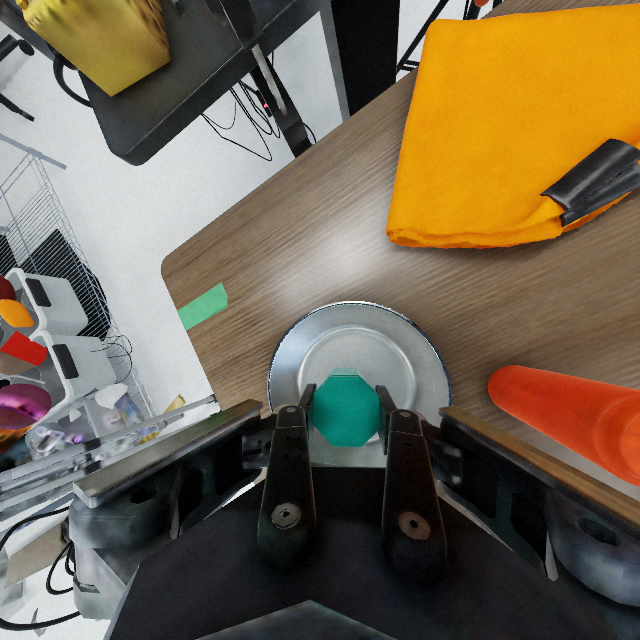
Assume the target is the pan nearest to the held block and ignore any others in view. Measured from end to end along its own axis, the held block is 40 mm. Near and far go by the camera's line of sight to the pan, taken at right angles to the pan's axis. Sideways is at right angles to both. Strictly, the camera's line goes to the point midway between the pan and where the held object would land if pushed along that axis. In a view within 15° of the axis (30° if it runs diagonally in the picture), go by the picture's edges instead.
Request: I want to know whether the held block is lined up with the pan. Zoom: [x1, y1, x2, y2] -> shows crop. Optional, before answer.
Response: [250, 160, 620, 530]
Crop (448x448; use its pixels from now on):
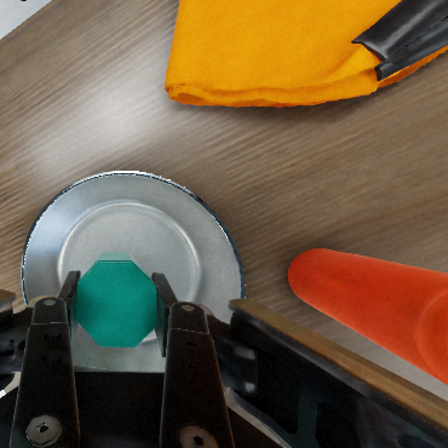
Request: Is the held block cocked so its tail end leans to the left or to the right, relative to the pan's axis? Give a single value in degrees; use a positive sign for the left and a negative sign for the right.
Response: -5
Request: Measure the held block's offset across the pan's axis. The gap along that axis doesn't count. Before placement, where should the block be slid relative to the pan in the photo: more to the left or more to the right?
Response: It should be slid more to the right.
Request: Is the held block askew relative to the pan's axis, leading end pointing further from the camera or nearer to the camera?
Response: Further
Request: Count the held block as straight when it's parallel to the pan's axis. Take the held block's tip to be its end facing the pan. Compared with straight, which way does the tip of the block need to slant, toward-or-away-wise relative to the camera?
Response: Toward the camera
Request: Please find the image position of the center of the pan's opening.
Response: [121, 281]
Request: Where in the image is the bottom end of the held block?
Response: [116, 284]
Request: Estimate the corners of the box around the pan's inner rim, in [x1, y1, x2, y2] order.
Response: [24, 175, 239, 388]
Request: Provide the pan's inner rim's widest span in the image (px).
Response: 222
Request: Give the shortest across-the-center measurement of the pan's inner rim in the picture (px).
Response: 205
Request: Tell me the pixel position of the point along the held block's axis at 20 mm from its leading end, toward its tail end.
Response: [116, 292]
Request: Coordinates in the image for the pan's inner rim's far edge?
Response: [83, 373]
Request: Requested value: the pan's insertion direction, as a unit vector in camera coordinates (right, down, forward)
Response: [0.25, -0.01, 0.97]
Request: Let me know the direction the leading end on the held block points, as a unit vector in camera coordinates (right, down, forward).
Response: [0.10, 0.10, 0.99]
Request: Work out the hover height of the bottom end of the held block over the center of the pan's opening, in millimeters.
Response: 8.8
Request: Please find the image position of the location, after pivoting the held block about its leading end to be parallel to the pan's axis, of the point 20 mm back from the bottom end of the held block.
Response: [110, 296]
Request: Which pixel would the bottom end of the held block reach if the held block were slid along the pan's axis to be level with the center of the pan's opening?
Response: [118, 279]
